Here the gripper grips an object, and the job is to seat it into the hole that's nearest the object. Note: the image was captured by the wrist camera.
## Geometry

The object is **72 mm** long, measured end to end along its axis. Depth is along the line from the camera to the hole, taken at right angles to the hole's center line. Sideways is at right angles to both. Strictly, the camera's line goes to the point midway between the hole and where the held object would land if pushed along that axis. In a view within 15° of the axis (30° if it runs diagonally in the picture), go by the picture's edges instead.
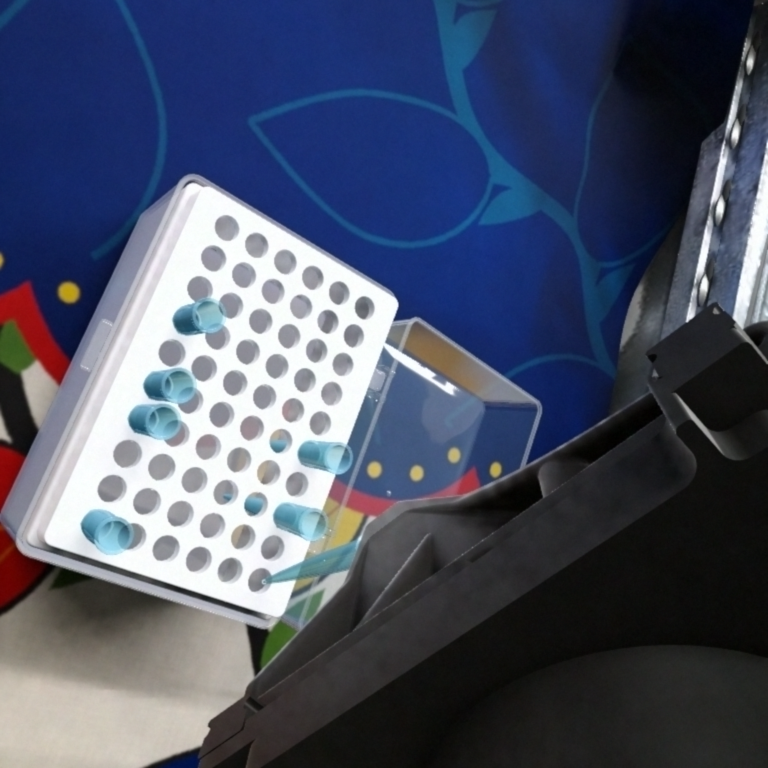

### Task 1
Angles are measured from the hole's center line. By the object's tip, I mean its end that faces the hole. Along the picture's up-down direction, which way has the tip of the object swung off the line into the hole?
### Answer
Downward
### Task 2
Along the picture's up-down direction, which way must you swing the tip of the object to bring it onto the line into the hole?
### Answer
Upward
